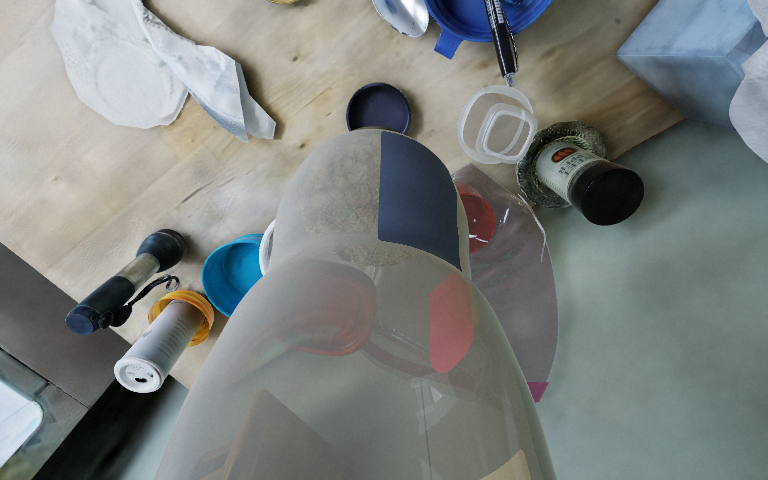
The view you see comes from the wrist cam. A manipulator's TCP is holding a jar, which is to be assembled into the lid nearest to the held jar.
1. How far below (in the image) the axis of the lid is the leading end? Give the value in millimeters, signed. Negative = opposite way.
+4.8
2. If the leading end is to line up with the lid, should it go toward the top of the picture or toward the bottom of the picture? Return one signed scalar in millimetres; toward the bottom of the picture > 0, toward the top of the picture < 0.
-4.8
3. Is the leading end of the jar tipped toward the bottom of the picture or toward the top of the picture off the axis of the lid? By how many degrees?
up, 9 deg
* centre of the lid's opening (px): (378,117)
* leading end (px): (375,175)
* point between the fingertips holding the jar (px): (364,477)
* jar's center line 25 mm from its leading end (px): (374,196)
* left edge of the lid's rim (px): (348,117)
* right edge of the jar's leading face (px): (424,175)
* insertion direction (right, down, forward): [0.00, -0.44, 0.90]
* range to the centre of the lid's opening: 39.6 cm
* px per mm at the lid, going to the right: 1.0
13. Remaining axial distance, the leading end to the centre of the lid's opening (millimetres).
Can't tell exactly from nearly end-on: about 148 to 188 mm. A side view would help.
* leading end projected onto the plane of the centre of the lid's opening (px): (378,122)
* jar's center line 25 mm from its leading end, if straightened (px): (374,189)
